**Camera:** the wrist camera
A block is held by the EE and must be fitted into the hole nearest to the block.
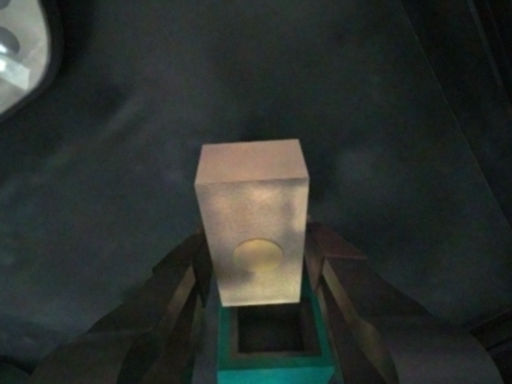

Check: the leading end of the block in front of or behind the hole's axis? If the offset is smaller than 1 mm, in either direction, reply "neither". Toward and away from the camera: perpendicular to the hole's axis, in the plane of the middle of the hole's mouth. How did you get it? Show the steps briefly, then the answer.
Leading end at [259, 281], hole at [273, 325]
Gap along the axis ≈ 21.4 mm
Pushed straight in, it lands at [257, 304]
Its miss has a component of 17.3 px away from the viewer
Scale that way ≈ 1.87 px/mm
Offset = 17.3 / 1.87 = 9.3 mm
Answer: behind
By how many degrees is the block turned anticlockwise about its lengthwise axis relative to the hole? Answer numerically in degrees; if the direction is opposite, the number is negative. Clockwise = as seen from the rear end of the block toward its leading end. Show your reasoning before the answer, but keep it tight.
Across its leading end, its midline runs from [223, 283] to [296, 279]
Matched to the hole, that would run from [223, 284] to [296, 278]
So it's rolled about 1° clockwise
Answer: -1
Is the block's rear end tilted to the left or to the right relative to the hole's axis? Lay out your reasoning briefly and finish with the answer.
Leading end at [259, 281]
50 mm back along its center line: [254, 203]
If it were straight, that would be at [268, 204]
The difference has a component of 14.5 px to the left
At about 2.7 px/mm, that's 14.5 / 2.7 = 5.4 mm
Its rear end leans asin(5.4 / 50) = 6° that way, so its leading end points to the right
Answer: left
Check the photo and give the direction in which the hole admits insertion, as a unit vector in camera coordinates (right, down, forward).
[-0.06, 0.76, 0.65]
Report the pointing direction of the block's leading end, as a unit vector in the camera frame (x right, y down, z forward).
[0.05, 0.77, 0.64]
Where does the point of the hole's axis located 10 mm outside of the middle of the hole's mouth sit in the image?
[275, 315]
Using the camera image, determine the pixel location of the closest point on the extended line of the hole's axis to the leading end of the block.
[277, 303]
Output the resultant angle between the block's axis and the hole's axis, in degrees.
6°
